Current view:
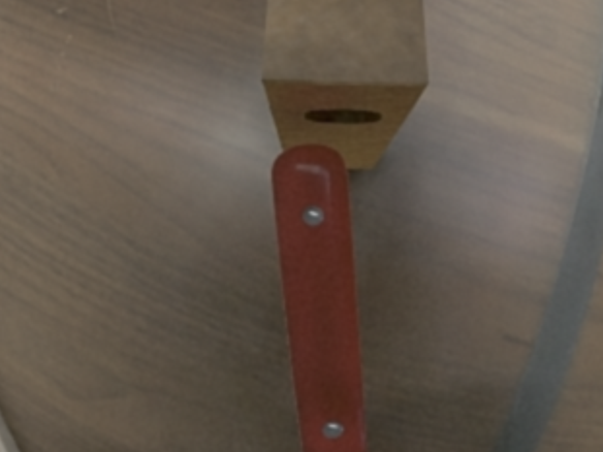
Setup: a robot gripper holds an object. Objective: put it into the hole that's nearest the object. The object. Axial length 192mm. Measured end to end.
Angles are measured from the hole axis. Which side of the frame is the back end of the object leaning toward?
Right
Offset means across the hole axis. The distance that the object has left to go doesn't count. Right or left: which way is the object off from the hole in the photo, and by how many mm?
Left, 8 mm
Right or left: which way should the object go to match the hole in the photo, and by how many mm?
Right, 8 mm
